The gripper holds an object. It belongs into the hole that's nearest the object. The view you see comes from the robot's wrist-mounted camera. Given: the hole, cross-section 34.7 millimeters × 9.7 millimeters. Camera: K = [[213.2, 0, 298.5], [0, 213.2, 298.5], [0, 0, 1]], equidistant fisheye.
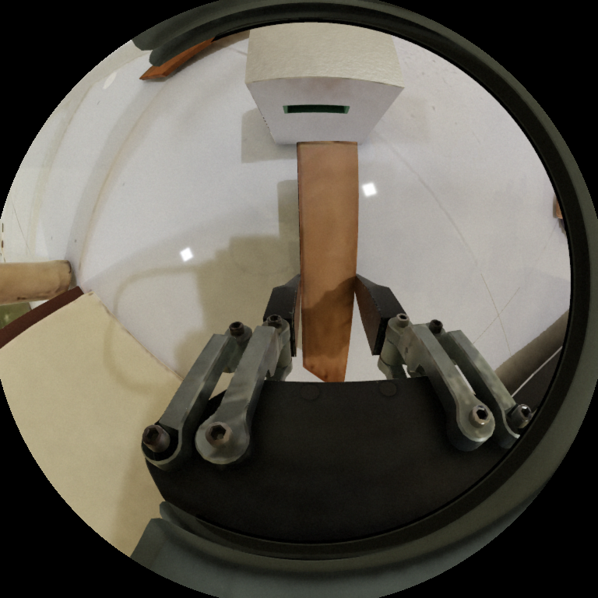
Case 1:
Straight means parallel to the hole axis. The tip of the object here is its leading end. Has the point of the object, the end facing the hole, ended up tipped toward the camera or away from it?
Toward the camera
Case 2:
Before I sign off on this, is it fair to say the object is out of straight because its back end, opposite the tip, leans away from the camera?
Yes
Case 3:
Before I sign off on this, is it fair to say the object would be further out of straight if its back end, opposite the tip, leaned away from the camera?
Yes
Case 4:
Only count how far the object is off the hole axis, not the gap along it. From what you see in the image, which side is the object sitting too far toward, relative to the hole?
The right
